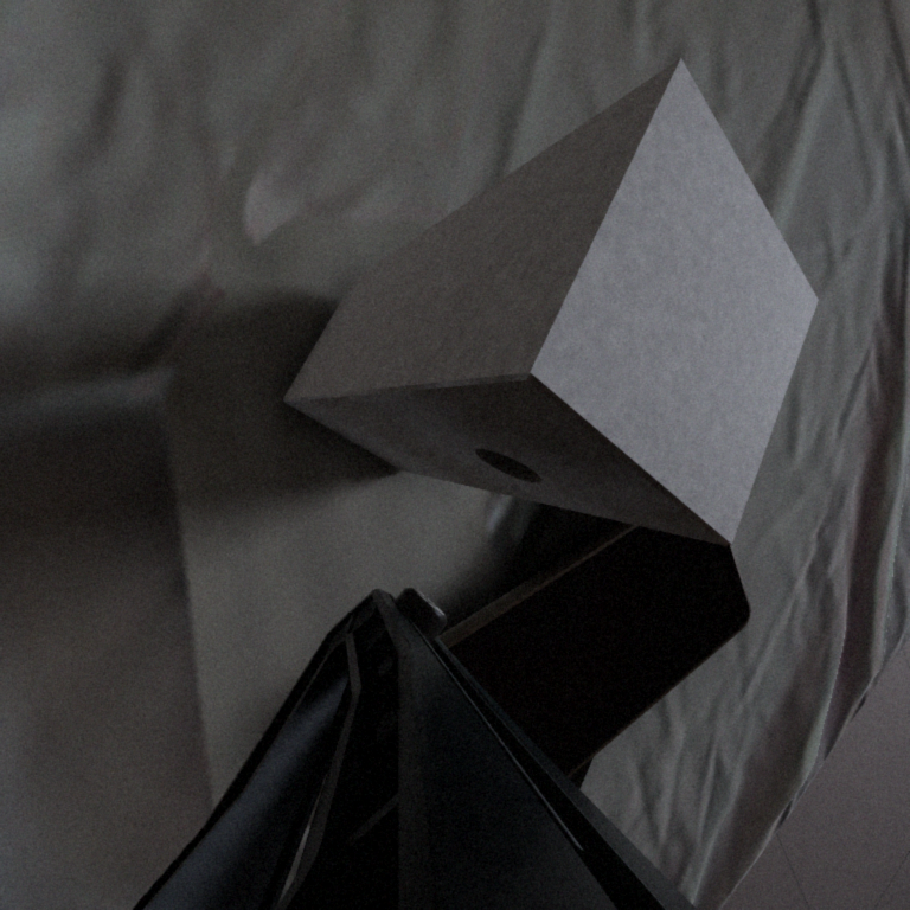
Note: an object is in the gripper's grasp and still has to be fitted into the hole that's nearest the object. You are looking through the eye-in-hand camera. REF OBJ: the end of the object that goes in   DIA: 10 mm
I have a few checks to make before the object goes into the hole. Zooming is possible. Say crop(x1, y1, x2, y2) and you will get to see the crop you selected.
crop(310, 390, 650, 730)
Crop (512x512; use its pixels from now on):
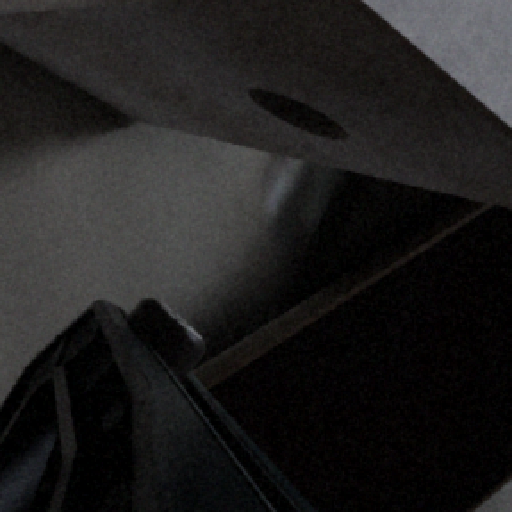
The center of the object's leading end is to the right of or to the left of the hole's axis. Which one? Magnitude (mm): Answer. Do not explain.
2.4 mm left
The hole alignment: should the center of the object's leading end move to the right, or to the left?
Right
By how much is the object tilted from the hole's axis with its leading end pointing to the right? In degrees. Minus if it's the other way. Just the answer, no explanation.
14
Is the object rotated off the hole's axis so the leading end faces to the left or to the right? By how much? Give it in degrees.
14° right
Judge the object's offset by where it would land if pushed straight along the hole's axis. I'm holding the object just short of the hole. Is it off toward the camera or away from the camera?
It's off toward the camera.
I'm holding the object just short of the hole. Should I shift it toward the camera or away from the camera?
I should shift it away from the camera.
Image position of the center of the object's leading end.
(178, 319)
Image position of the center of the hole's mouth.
(297, 115)
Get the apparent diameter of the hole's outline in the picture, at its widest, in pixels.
110
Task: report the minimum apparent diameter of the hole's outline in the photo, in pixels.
24
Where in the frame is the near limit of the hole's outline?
(303, 103)
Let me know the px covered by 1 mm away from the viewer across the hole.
1.7
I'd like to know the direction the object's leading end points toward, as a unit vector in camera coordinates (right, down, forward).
[0.64, -0.74, 0.18]
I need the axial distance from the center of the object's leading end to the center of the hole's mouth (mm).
29.3
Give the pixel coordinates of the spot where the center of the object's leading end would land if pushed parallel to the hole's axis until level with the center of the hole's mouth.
(281, 103)
